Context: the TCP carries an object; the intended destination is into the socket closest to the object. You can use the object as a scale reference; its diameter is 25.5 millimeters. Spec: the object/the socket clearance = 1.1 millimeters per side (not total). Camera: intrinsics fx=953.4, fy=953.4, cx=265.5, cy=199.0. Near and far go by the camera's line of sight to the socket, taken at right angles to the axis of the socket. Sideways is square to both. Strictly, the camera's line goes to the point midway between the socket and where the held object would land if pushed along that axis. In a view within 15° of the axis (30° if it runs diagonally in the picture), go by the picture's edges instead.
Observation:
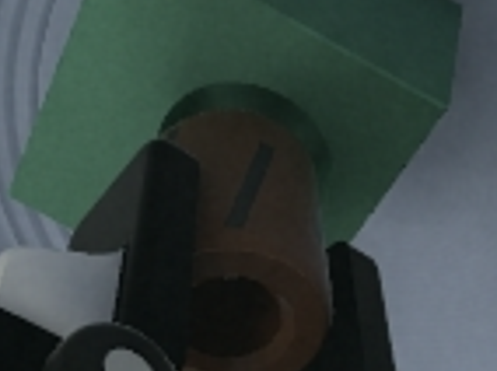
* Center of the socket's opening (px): (243, 163)
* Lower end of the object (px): (228, 178)
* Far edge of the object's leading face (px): (200, 241)
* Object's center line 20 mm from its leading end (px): (228, 265)
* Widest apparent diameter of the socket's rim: 181 px
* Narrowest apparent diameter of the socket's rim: 148 px
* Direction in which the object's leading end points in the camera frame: [-0.03, -0.58, 0.81]
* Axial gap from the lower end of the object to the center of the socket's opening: 7.0 mm
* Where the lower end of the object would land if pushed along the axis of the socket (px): (240, 154)
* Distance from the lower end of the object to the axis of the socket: 1.6 mm
